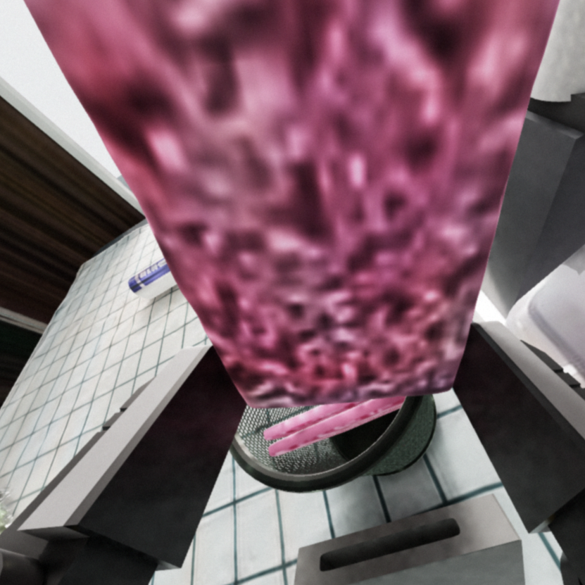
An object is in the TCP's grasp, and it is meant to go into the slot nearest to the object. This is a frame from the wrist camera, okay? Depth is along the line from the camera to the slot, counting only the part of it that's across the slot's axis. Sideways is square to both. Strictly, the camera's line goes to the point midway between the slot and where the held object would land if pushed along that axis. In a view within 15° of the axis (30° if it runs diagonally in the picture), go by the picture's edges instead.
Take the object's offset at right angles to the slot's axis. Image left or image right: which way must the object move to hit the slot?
Image left

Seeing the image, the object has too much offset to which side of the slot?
The right

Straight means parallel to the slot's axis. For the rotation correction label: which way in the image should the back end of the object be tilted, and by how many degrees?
Left, 10°

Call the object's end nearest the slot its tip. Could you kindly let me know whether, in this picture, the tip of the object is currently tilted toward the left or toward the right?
The tip is tilted toward the left.

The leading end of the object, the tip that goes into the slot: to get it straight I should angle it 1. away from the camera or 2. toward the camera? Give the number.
2

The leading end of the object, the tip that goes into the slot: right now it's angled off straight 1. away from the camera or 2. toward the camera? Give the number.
1

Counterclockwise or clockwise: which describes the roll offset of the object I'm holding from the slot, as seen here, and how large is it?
Clockwise, 3°.
